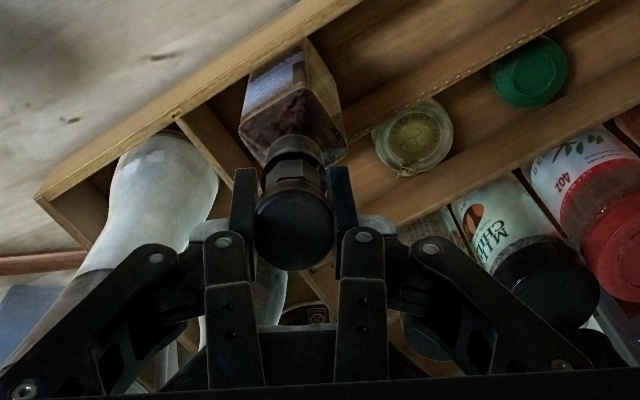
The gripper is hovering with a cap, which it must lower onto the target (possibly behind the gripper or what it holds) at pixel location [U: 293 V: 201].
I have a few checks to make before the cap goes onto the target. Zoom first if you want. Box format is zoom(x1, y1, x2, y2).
zoom(220, 130, 360, 270)
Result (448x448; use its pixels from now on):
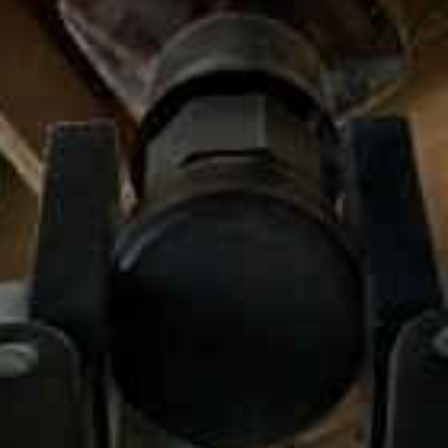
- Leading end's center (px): (233, 276)
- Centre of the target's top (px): (236, 228)
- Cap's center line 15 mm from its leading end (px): (235, 317)
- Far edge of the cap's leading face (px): (234, 393)
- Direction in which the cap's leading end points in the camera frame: [-0.06, -0.25, 0.97]
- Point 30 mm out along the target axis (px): (236, 375)
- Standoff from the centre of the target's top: 15 mm
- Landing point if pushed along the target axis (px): (233, 209)
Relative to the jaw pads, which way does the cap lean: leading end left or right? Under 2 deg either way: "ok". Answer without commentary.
ok
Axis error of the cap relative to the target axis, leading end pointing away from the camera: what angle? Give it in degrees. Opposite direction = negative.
+16
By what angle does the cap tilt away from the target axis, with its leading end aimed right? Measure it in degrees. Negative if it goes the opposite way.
-1
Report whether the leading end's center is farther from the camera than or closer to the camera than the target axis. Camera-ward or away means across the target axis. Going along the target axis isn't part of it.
Closer
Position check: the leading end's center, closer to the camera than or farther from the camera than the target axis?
Closer
